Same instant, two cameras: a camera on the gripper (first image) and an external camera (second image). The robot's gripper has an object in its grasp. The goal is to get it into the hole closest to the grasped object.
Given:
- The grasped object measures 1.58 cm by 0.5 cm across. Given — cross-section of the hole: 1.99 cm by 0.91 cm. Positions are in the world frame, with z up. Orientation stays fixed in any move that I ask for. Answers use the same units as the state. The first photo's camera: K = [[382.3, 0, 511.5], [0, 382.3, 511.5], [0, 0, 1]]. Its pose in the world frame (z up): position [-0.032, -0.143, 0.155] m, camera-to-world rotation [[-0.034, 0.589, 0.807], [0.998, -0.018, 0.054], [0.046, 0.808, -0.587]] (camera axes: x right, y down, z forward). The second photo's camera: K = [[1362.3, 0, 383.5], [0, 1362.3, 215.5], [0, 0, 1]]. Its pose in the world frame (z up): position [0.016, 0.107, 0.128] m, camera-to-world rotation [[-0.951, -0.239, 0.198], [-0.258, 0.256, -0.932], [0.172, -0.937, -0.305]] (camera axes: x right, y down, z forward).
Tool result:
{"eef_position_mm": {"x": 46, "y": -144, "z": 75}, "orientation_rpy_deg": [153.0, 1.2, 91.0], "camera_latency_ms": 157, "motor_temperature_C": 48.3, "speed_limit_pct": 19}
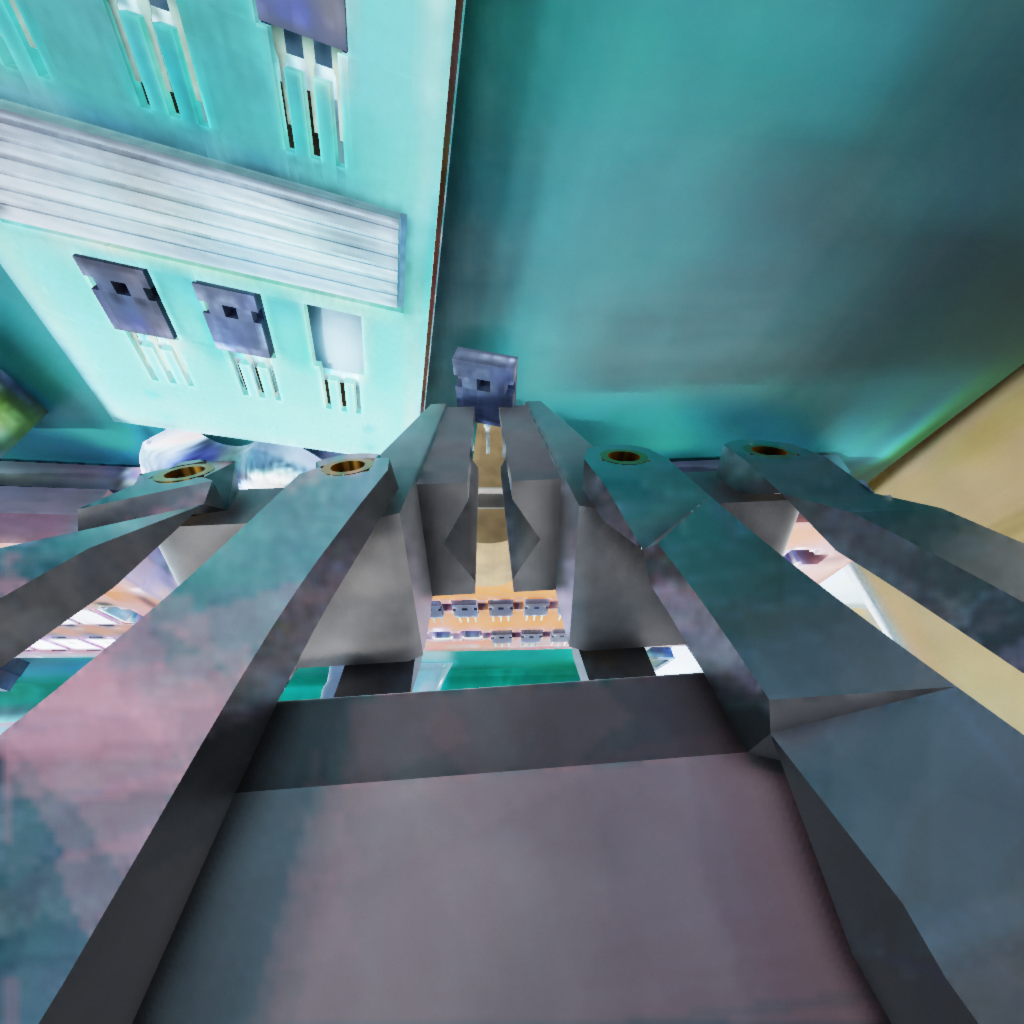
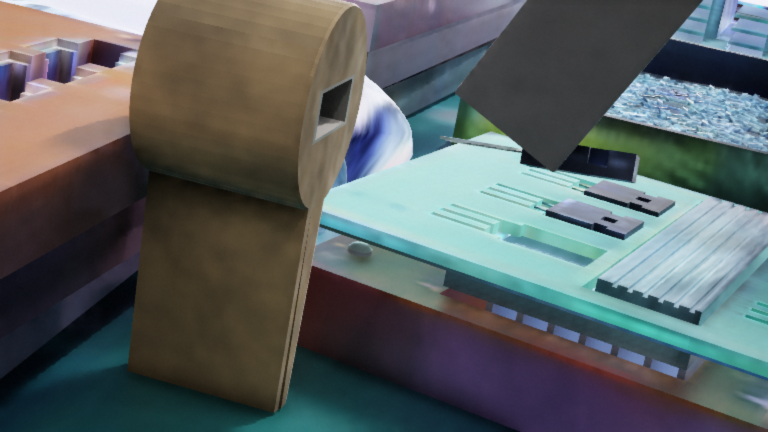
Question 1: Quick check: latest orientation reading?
[153.0, 1.2, 91.0]
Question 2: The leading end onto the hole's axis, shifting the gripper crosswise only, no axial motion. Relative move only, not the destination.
{"x": 0, "y": 0, "z": 1}
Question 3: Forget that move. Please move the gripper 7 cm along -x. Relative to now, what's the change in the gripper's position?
{"x": -70, "y": 0, "z": 0}
